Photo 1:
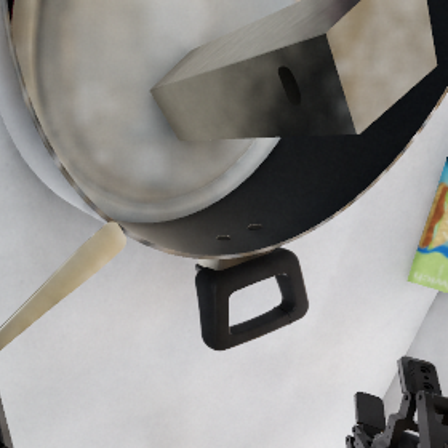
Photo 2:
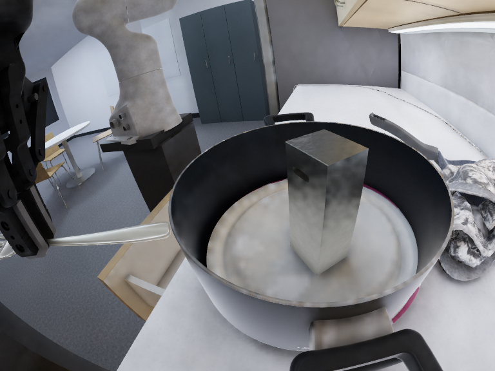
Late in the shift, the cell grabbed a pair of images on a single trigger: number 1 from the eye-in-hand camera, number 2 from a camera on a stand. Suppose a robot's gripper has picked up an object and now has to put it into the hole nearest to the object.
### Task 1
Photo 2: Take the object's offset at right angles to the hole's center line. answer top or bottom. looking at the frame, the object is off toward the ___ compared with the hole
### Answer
bottom
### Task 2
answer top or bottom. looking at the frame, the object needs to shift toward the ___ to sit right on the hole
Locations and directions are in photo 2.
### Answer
top
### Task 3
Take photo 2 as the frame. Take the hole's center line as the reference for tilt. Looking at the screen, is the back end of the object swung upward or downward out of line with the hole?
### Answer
upward
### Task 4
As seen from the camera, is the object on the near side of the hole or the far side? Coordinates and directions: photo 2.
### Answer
far
